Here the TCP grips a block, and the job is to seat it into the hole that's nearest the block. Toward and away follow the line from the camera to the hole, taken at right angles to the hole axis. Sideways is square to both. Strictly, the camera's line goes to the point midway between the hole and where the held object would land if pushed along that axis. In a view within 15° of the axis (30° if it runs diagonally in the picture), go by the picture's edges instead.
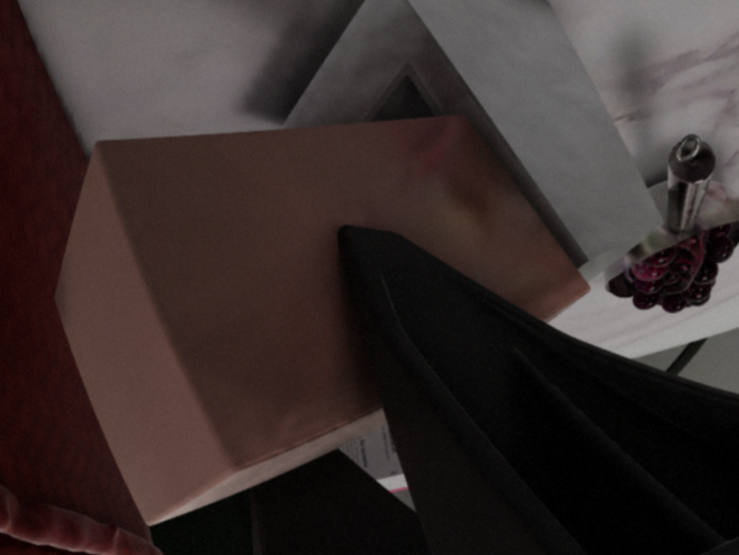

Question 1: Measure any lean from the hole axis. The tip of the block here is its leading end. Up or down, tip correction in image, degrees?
Down 2°

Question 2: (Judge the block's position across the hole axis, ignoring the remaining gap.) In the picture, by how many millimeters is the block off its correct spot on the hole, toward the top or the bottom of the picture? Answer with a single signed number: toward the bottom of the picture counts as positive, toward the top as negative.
+17.4 mm

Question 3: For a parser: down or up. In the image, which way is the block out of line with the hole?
down

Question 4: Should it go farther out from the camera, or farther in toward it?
Farther out from the camera, 19.7 mm.
